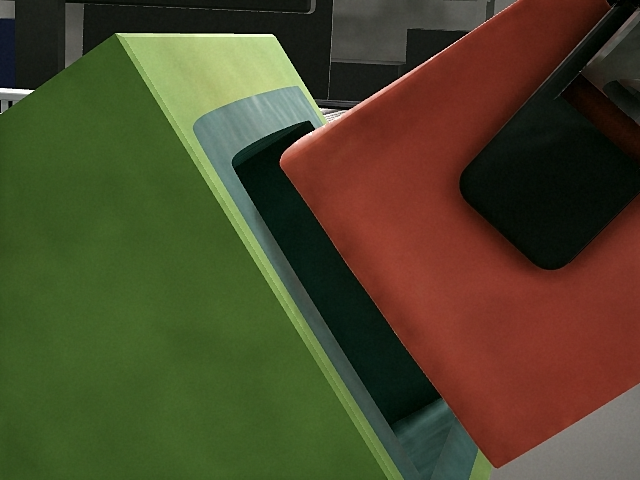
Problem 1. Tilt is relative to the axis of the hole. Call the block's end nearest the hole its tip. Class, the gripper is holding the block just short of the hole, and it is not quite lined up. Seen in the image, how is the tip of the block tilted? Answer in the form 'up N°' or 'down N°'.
down 4°

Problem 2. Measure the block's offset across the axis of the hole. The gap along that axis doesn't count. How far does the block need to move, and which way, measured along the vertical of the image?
3.5 mm toward the top

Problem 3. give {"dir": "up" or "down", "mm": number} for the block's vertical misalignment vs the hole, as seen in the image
{"dir": "down", "mm": 3.5}

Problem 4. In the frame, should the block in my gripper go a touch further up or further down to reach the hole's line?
up

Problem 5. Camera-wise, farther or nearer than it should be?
Nearer

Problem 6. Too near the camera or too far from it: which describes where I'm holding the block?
Too near the camera.

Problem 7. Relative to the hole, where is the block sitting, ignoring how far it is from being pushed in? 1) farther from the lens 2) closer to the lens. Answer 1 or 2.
2

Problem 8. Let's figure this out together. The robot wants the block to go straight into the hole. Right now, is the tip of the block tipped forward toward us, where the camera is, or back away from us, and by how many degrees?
Forward toward us, 2 degrees.

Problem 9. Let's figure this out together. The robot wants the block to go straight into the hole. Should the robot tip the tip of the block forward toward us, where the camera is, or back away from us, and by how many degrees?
Back away from us, 2 degrees.
